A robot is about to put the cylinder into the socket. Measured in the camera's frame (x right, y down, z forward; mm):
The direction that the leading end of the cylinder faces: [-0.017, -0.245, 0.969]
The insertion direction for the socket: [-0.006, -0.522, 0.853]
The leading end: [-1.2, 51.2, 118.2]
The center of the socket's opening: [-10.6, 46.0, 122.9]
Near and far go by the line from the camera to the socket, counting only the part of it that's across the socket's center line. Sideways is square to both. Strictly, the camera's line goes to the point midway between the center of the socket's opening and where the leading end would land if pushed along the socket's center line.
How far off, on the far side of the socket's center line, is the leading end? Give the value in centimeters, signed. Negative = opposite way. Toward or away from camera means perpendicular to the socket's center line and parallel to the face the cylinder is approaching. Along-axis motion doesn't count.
0.15
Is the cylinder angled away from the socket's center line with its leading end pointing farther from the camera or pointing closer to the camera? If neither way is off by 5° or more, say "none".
farther
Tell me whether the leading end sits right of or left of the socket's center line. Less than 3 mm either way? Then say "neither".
right
